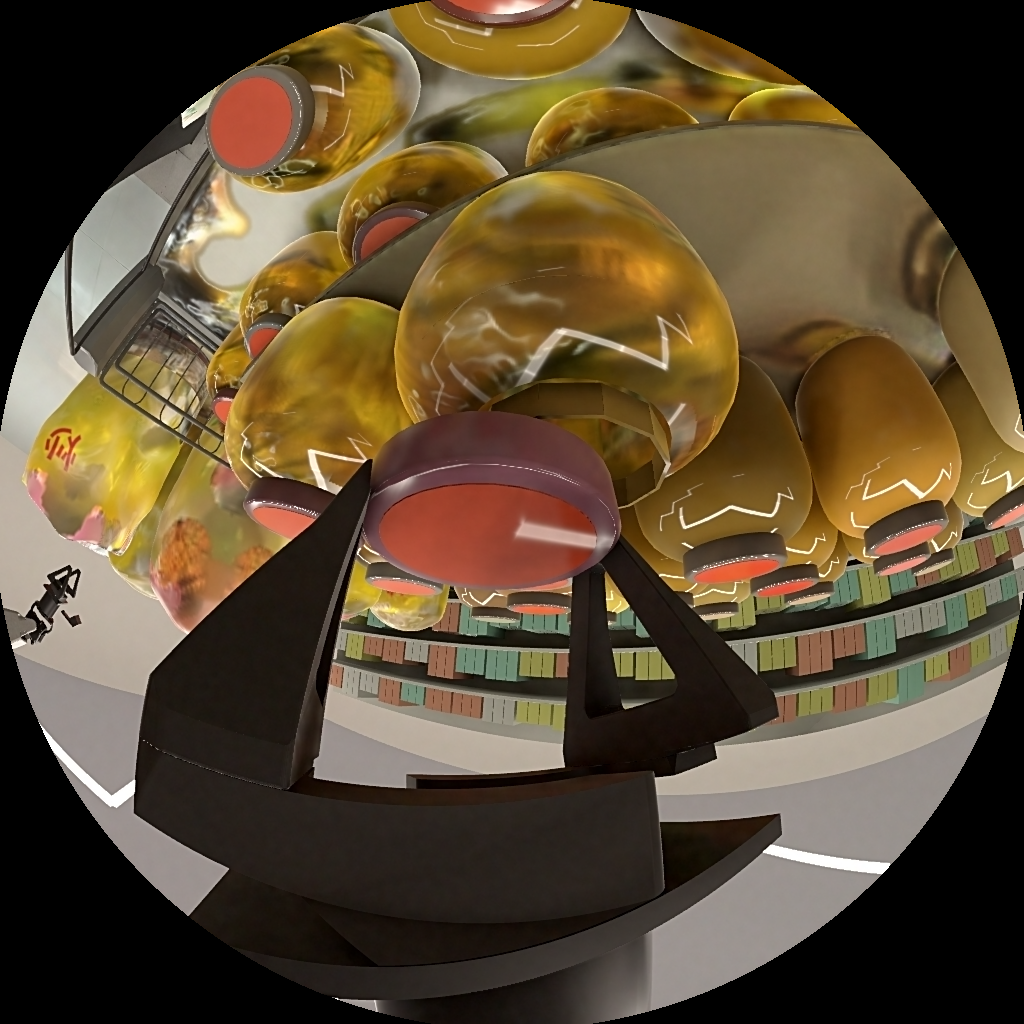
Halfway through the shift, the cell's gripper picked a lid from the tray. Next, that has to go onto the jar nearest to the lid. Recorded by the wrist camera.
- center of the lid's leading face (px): [489, 502]
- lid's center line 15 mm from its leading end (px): [487, 548]
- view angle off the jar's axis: 60°
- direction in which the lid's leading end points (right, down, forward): [0.00, -0.85, 0.53]
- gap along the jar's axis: 11.6 mm
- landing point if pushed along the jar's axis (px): [493, 469]
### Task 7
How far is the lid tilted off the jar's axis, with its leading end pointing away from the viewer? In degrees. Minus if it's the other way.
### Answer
+8
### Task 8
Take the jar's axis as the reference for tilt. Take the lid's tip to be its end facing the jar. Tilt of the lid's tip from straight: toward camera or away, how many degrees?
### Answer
Away, 8°
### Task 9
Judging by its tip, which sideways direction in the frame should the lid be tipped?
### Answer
Right
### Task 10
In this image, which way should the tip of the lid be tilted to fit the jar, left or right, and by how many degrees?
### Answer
Right, 4 degrees
